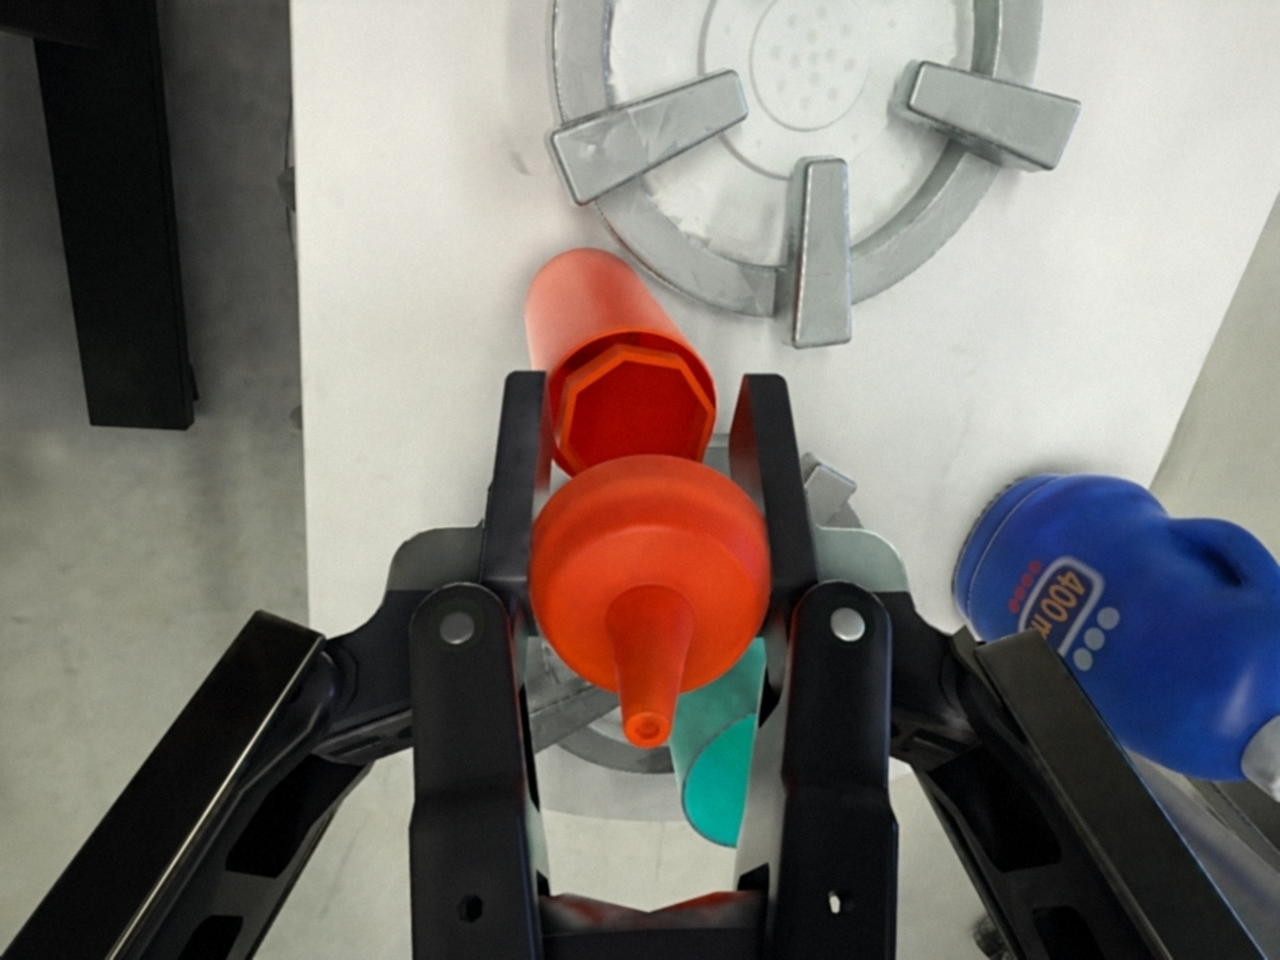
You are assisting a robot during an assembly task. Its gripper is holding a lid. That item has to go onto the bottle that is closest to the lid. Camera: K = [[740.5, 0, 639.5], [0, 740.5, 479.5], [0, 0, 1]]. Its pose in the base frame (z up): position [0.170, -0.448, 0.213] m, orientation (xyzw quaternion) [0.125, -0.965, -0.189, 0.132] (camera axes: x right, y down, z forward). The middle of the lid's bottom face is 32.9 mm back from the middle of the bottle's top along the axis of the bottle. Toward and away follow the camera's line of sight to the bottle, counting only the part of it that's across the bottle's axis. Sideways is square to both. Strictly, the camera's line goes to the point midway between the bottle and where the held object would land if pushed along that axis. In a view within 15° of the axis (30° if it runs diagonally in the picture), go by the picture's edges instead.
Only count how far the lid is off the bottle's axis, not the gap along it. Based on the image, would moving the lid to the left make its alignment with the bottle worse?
Yes
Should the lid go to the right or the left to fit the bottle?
It should go to the right.
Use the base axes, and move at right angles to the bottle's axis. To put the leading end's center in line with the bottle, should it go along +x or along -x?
-x
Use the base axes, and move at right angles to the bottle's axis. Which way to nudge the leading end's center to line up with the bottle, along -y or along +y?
-y
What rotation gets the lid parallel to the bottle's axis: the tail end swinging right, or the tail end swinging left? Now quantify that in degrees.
10 degrees right
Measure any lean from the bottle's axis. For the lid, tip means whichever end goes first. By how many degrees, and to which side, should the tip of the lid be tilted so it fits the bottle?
10° to the left
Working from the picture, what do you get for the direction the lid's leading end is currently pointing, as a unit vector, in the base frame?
[-0.17, -0.07, -0.98]
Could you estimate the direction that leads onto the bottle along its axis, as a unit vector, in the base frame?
[0.00, 0.00, -1.00]
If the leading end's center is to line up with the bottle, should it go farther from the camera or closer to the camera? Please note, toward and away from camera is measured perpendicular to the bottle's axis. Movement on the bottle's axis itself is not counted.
Closer
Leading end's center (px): [649, 564]
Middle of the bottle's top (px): [638, 430]
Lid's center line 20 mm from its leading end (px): [654, 651]
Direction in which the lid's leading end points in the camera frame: [-0.02, -0.42, 0.91]
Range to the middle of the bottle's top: 13.5 cm
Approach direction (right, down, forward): [-0.21, -0.40, 0.89]
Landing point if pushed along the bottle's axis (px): [610, 475]
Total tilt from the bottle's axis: 11 degrees
